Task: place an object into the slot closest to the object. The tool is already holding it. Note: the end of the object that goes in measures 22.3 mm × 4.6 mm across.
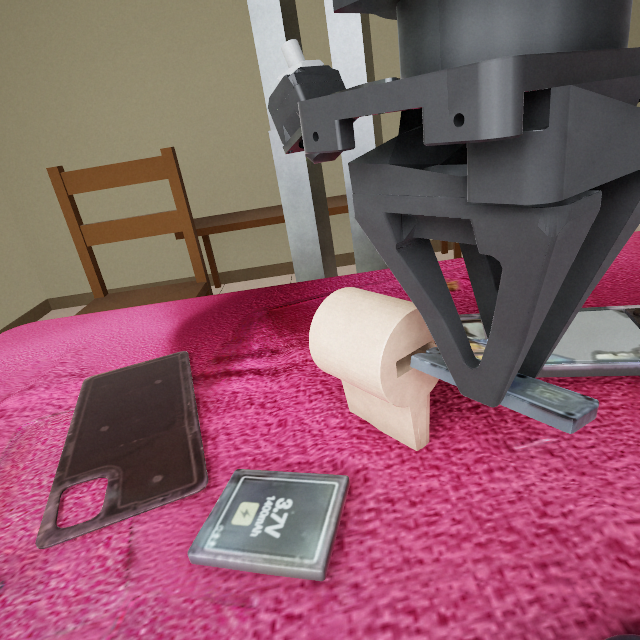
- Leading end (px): (423, 354)
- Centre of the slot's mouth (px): (416, 357)
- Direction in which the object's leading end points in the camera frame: [-0.62, -0.24, 0.75]
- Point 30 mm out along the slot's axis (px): (478, 380)
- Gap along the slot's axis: 4.1 mm

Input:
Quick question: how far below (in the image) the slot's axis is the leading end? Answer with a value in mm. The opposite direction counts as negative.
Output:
-2.2

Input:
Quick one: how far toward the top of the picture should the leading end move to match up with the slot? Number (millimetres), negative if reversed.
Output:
-2.2

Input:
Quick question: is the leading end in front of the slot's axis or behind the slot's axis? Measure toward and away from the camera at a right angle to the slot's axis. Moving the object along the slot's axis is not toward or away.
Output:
In front

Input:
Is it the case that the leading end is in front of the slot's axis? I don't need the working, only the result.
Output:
Yes

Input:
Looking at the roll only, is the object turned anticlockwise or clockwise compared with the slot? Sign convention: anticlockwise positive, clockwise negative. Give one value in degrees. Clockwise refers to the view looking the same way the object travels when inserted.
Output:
-13

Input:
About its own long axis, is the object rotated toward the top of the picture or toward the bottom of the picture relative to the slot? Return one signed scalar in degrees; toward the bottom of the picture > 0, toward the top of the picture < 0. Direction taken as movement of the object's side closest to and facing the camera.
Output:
-13

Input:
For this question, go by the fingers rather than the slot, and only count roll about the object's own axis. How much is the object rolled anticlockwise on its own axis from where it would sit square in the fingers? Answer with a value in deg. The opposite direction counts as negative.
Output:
-11
